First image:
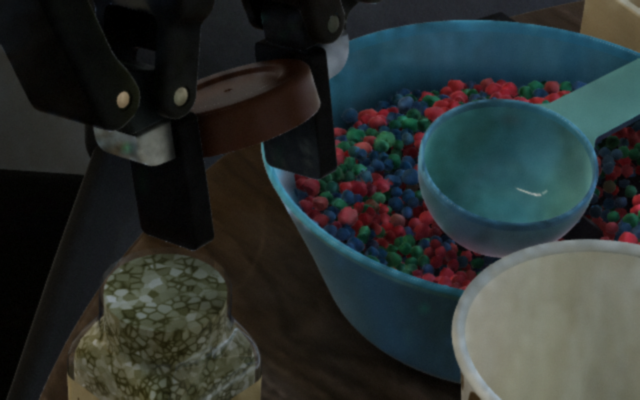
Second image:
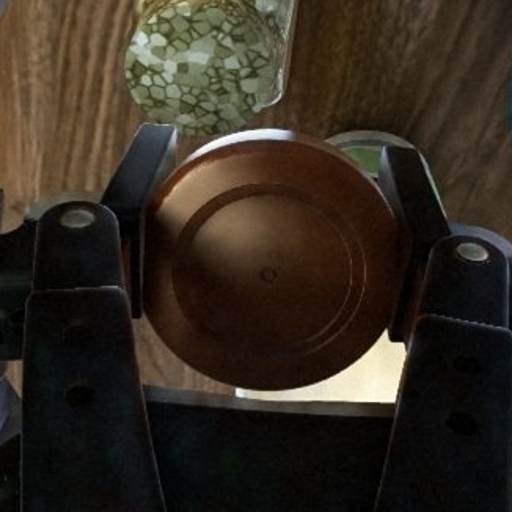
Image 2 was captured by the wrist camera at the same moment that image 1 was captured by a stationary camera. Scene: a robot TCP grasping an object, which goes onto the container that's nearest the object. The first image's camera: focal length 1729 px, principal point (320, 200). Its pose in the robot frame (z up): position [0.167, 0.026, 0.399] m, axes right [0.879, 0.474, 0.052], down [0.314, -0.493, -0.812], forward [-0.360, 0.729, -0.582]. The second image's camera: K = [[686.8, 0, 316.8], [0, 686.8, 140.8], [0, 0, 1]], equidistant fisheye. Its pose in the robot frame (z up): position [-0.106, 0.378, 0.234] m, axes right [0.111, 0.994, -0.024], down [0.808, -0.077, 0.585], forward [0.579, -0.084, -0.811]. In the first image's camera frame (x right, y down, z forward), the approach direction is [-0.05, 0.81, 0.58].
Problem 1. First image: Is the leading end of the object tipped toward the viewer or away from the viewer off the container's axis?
toward
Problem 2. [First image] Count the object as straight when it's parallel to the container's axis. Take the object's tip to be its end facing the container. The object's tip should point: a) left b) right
a
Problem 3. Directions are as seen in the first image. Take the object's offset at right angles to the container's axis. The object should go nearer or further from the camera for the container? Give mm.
Nearer, 10.7 mm.
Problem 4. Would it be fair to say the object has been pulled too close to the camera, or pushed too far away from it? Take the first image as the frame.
pushed
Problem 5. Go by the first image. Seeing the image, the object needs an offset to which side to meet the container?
The left
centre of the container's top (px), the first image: (165, 287)
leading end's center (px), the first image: (240, 128)
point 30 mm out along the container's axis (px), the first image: (165, 198)
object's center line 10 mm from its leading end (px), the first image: (229, 93)
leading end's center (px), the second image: (270, 253)
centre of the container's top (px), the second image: (195, 78)
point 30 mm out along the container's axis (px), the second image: (168, 159)
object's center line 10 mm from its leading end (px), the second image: (268, 272)
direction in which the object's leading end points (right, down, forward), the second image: [-0.04, -0.16, 0.99]
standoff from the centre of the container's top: 45.4 mm
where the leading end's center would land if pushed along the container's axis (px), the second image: (285, 112)
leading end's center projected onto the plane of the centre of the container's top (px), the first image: (236, 264)
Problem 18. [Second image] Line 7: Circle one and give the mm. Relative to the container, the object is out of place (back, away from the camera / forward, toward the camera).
Back, away from the camera, 3.7 mm
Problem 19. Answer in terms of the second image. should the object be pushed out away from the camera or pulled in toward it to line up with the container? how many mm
pulled in toward the camera, 3.7 mm
